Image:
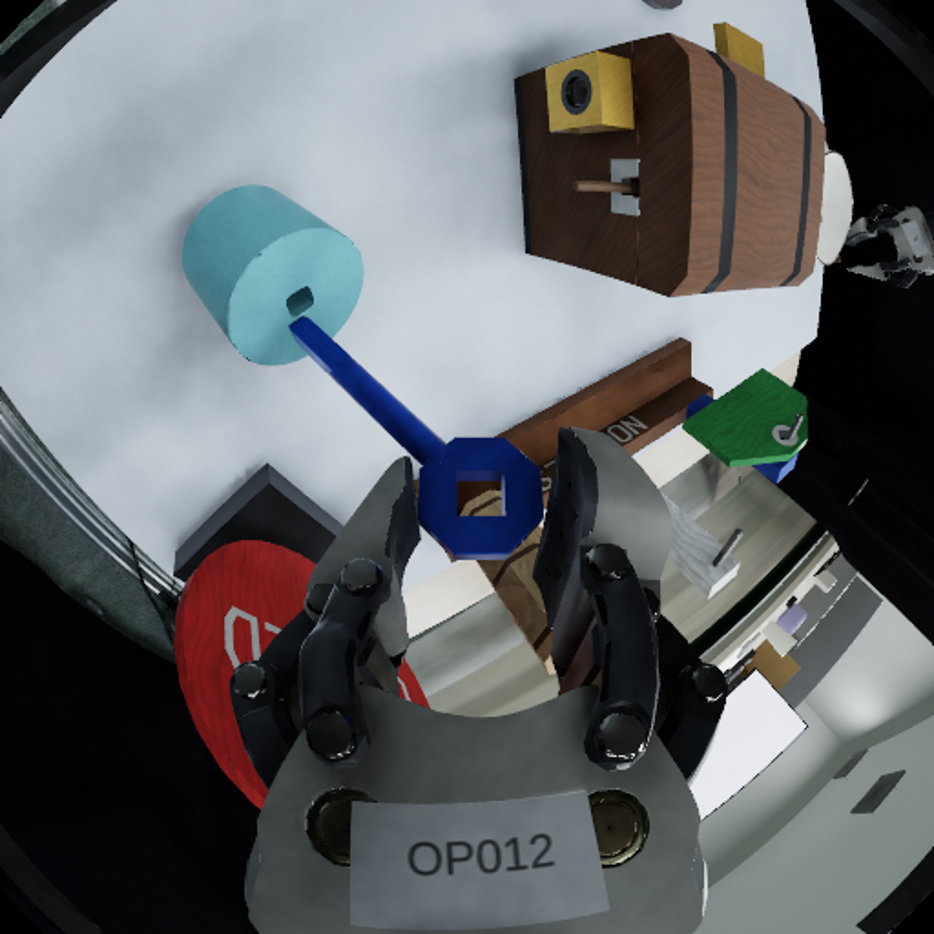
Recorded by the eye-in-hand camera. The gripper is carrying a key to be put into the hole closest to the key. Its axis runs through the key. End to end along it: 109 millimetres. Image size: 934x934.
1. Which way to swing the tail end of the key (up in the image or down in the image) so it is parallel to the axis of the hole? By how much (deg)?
down, 2°

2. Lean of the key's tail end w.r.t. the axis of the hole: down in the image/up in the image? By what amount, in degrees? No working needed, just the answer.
up, 2°

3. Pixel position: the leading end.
[297, 325]

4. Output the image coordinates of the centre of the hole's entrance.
[300, 301]

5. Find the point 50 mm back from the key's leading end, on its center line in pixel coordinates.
[382, 405]

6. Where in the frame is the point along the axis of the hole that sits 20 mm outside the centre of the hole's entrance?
[327, 327]

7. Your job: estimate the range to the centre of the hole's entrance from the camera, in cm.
17.2 cm

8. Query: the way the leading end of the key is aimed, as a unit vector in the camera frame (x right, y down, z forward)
[-0.71, -0.65, 0.26]

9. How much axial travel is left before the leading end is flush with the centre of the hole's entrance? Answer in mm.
9 mm

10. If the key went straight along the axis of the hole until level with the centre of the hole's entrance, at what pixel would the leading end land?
[286, 314]

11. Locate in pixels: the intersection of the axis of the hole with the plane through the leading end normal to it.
[311, 312]
